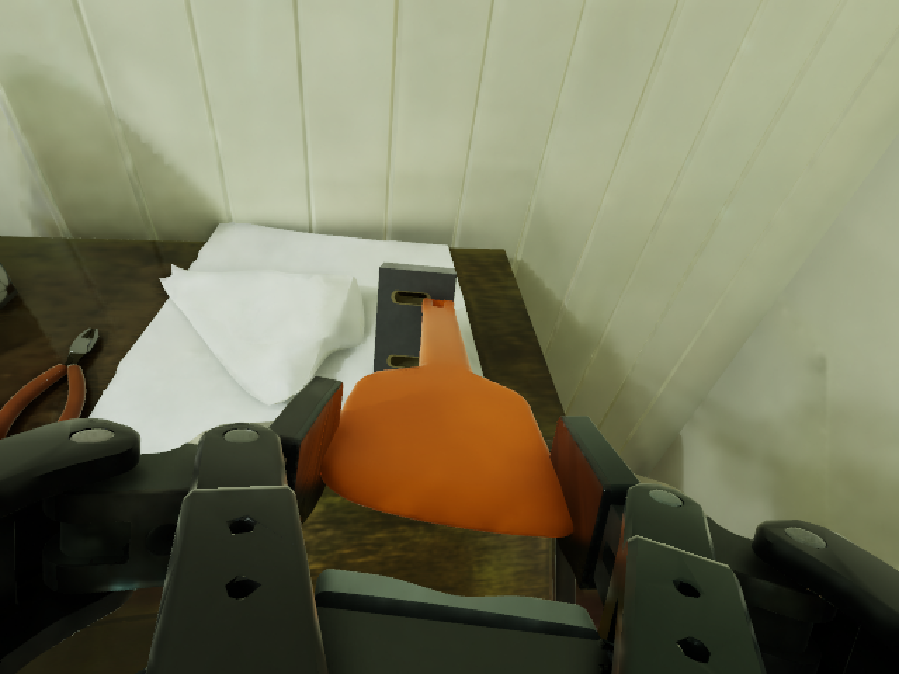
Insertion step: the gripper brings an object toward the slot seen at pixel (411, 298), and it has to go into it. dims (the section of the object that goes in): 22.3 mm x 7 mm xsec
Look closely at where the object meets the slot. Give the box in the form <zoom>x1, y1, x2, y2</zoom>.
<zoom>360, 240, 510, 390</zoom>
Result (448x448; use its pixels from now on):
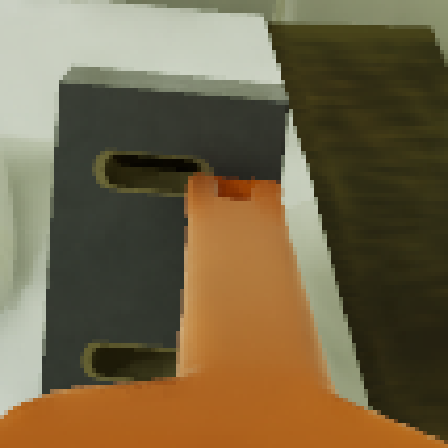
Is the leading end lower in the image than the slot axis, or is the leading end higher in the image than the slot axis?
lower
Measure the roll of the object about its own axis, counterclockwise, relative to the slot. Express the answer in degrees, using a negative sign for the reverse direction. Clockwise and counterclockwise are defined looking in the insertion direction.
-0.9
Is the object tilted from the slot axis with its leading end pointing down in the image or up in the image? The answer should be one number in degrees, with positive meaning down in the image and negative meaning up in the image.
0.8
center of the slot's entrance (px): (153, 173)
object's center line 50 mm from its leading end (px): (237, 231)
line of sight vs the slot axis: 10.3°
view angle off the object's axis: 9.9°
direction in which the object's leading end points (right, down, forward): [-0.03, -0.24, 0.97]
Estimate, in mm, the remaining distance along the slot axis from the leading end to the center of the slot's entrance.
Unclear from nearly end-on: probably 0 to 31 mm. A side view would help.
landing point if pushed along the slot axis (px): (234, 188)
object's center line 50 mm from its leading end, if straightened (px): (237, 234)
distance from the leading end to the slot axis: 19 mm
